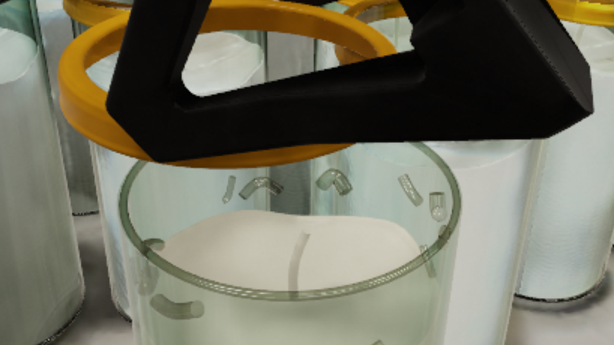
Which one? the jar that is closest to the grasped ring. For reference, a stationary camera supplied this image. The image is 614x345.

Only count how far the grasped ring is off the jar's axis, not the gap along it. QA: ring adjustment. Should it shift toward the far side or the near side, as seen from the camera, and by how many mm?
Near side, 27.7 mm

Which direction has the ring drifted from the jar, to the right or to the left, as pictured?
It has drifted to the left.
